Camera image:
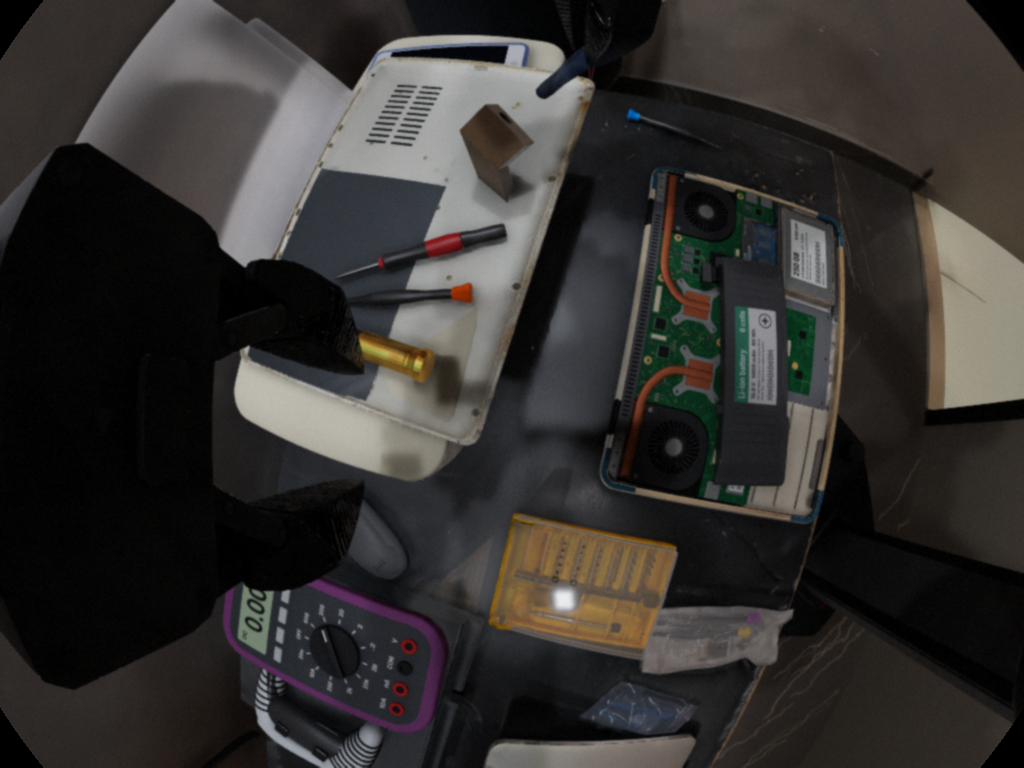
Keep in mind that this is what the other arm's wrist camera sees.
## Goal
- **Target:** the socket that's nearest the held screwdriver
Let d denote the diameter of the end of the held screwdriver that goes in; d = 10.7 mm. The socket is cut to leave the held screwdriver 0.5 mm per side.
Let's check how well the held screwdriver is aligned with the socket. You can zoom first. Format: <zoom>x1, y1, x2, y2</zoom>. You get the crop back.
<zoom>490, 40, 600, 150</zoom>
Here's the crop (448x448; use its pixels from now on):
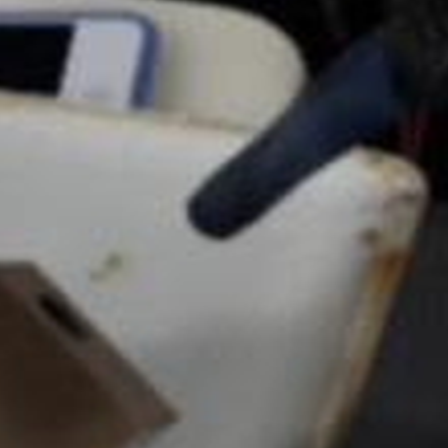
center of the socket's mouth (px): (63, 318)
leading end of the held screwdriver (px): (197, 228)
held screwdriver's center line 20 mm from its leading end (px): (289, 151)
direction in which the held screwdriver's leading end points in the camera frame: [-0.70, 0.42, 0.58]
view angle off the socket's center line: 76°
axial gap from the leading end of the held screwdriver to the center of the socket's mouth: 26.6 mm
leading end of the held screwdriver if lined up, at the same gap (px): (180, 214)
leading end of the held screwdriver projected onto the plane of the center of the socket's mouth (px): (81, 332)
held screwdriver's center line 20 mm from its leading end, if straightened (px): (289, 151)
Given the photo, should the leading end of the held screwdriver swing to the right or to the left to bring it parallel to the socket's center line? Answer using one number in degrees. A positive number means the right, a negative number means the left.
0
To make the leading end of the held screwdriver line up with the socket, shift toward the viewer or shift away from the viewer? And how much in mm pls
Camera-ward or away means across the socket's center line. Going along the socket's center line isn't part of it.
Can't tell exactly from this view: probably between 6.0 mm toward and 6.0 mm away. I'd look again from closer, or from another side.
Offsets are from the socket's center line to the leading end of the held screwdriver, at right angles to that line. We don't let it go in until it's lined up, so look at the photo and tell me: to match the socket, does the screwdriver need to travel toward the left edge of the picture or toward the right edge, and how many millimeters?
Toward the left edge, 3.8 mm
